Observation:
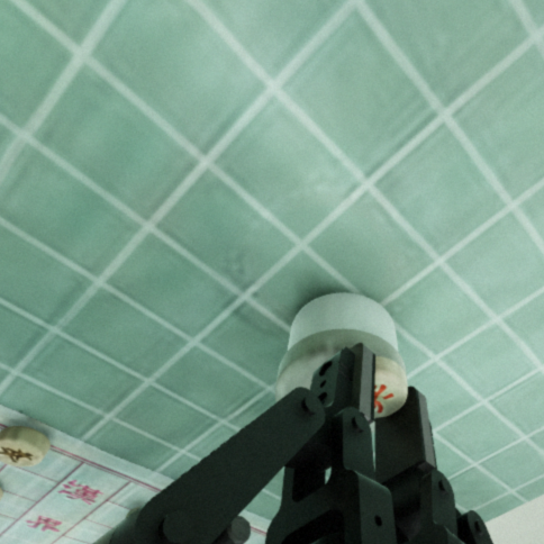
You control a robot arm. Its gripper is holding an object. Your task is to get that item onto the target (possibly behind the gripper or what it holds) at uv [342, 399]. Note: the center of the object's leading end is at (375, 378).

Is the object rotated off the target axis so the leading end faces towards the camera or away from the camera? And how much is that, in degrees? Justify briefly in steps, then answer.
Leading end at (375, 378)
10 mm back along its center line: (375, 396)
If it were straight, that would be at (376, 397)
The difference has a component of 1.0 px towards the camera
At about 1.79 px/mm, that's 1.0 / 1.79 = 0.6 mm
Its rear end leans asin(0.6 / 10) = 3° that way, so its leading end points away from the camera
Answer: 3° away
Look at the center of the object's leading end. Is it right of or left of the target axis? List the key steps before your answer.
Leading end at (375, 378), target at (342, 399)
Gap along the axis ≈ 1.7 mm
Pushed straight on, it lands at (375, 375)
Its miss has a component of 33.2 px right
Scale that way ≈ 2.43 px/mm
Offset = 33.2 / 2.43 = 13.7 mm
Answer: Right
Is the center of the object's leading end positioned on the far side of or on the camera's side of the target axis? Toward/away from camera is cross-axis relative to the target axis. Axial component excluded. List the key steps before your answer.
Leading end at (375, 378), target at (342, 399)
Gap along the axis ≈ 1.7 mm
Pushed straight on, it lands at (375, 375)
Its miss has a component of 22.4 px towards the camera
Scale that way ≈ 1.69 px/mm
Offset = 22.4 / 1.69 = 13.3 mm
Answer: Camera's side
